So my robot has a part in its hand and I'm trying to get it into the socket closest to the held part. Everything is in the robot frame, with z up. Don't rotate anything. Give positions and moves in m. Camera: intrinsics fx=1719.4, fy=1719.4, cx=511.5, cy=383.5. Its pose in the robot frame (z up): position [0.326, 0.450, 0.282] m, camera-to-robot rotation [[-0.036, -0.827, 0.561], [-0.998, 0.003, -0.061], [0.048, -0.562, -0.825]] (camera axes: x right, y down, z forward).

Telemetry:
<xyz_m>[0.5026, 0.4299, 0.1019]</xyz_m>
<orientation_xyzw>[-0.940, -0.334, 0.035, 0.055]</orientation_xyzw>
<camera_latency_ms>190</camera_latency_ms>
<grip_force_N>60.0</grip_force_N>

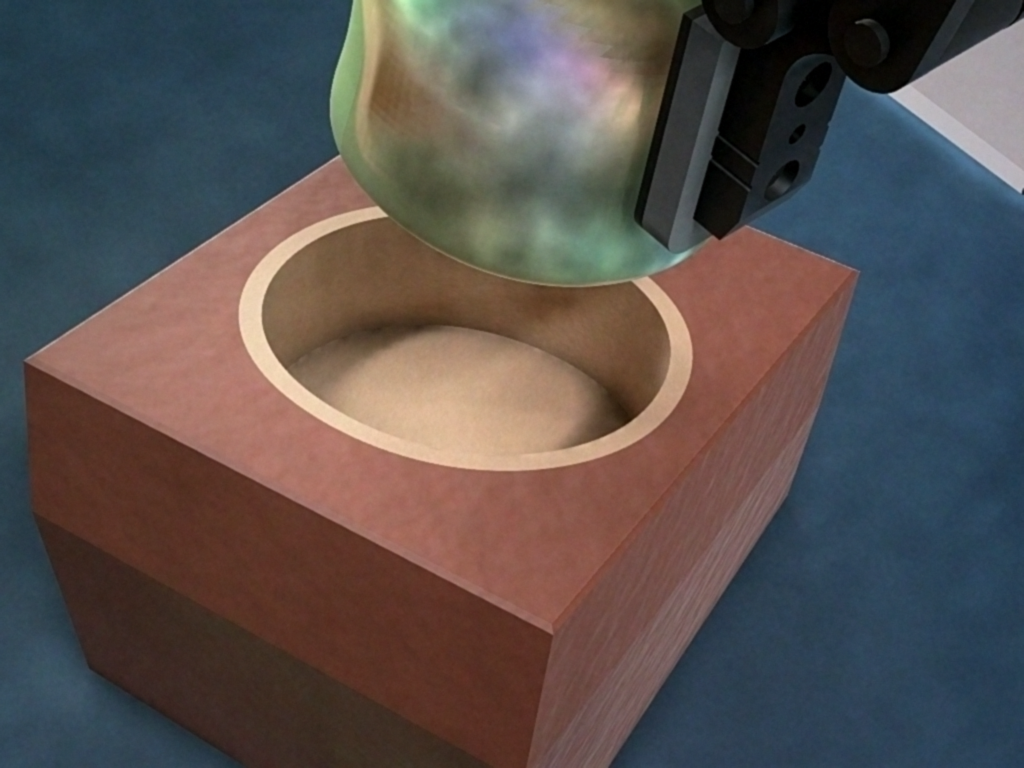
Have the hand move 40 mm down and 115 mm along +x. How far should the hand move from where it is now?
[0.1150, 0.0000, -0.0400]
